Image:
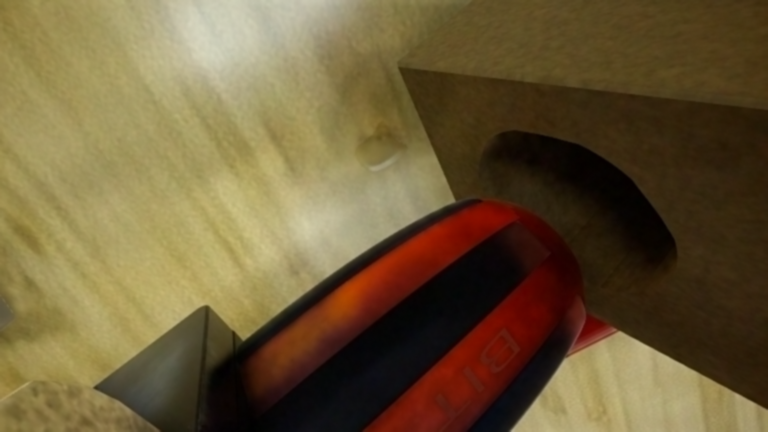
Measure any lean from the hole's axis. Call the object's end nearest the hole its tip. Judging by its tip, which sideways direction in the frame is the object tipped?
Right

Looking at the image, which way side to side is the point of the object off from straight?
Right

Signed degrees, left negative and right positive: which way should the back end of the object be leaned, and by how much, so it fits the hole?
+6°

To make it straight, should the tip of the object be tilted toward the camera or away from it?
The tip should be tilted 4° away from the camera.

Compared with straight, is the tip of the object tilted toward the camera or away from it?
The tip is tilted 4° toward the camera.

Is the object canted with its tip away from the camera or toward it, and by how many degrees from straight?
Tip toward the camera, 4°
